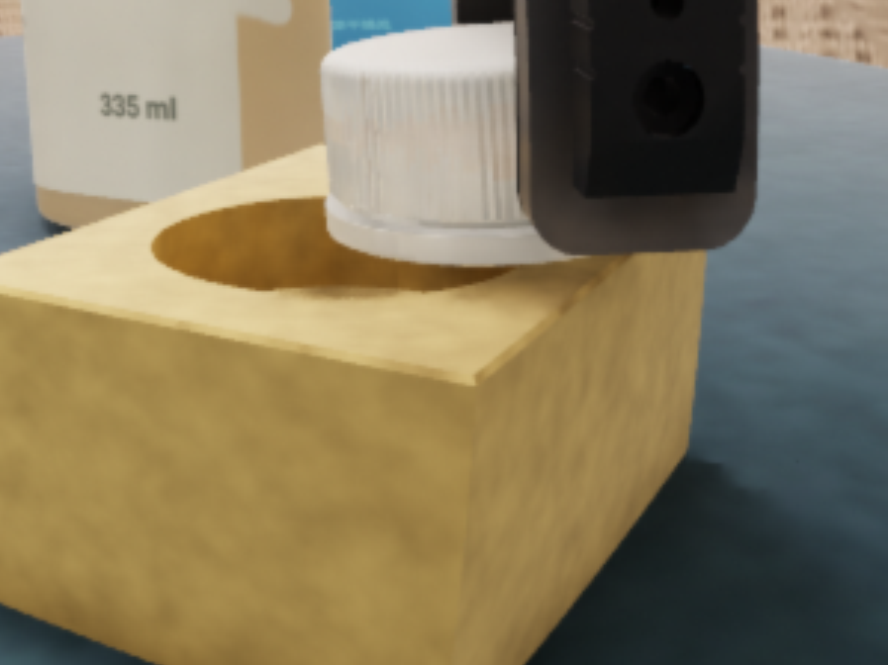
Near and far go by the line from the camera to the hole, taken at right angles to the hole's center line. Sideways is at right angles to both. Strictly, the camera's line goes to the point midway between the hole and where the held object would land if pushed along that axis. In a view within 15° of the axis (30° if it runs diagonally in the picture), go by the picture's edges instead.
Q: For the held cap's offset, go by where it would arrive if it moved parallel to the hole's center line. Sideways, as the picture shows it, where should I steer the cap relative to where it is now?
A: Further left

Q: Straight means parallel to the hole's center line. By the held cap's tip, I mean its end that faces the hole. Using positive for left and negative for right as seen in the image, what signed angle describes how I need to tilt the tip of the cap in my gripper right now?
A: 4°
